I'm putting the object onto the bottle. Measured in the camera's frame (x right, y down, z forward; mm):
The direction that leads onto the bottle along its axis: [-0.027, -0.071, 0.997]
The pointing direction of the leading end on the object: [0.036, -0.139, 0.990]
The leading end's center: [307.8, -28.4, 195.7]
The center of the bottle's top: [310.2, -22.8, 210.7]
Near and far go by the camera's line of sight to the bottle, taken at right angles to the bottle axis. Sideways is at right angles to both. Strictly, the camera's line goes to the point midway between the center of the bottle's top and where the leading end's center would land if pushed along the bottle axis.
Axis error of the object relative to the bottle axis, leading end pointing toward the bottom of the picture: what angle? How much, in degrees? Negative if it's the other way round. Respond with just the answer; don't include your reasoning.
-3.8
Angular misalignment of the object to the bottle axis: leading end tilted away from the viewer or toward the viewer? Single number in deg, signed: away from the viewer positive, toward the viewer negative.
3.8
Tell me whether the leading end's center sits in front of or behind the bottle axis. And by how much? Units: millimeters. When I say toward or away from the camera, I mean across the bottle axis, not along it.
in front, 3 mm
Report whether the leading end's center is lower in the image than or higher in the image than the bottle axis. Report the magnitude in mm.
higher, 7 mm
